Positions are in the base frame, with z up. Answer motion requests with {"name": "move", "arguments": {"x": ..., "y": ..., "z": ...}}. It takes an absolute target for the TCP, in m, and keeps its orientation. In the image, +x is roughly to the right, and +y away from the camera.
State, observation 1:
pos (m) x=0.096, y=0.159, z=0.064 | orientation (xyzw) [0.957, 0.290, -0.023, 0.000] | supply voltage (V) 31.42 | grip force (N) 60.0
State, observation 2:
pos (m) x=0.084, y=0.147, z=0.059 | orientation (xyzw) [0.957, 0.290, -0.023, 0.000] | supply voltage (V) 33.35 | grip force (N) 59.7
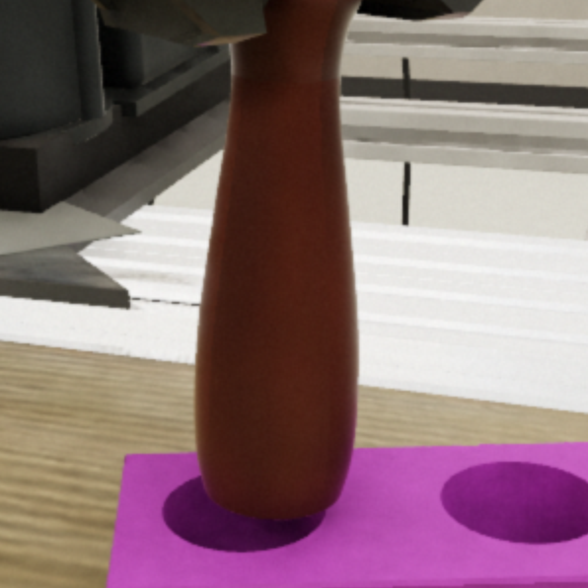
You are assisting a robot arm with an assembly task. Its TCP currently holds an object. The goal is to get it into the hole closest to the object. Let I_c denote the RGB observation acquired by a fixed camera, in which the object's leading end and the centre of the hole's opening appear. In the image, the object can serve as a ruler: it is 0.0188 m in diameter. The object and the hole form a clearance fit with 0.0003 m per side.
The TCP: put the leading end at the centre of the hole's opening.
{"name": "move", "arguments": {"x": 0.081, "y": 0.147, "z": 0.056}}
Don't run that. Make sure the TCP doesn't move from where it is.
{"name": "move", "arguments": {"x": 0.084, "y": 0.147, "z": 0.059}}
